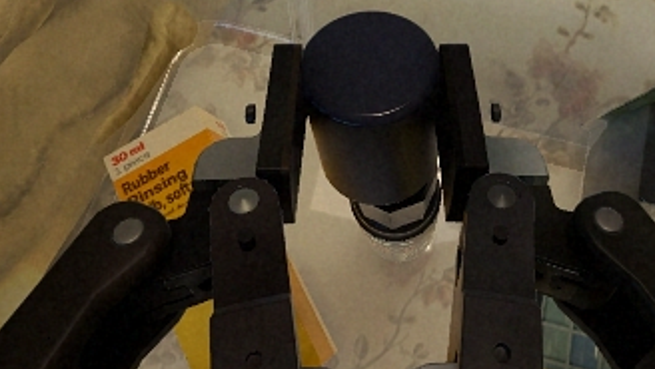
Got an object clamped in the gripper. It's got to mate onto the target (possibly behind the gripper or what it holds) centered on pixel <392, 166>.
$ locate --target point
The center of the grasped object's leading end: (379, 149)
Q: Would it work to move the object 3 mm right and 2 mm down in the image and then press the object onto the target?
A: Not yet. Tilt the object's rear end 13° down in the image, pivoting on its bottom. Then make that move, and guide it straight on.
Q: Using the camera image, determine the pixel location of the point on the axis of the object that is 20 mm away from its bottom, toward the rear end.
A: (375, 113)
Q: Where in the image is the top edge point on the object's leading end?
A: (381, 100)
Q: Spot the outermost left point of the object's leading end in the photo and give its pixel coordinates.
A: (320, 150)
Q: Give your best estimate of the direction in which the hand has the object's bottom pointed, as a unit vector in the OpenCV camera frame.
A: [0.03, 0.61, 0.79]
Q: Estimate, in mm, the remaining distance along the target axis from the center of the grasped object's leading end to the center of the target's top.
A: Can't tell exactly from nearly end-on: roughly 1 to 22 mm. A side view would settle it.
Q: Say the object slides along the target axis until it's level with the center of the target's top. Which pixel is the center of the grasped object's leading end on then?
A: (381, 160)
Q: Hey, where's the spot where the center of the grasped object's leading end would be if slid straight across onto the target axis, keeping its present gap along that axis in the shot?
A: (390, 156)
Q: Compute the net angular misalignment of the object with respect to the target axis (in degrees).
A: 13°
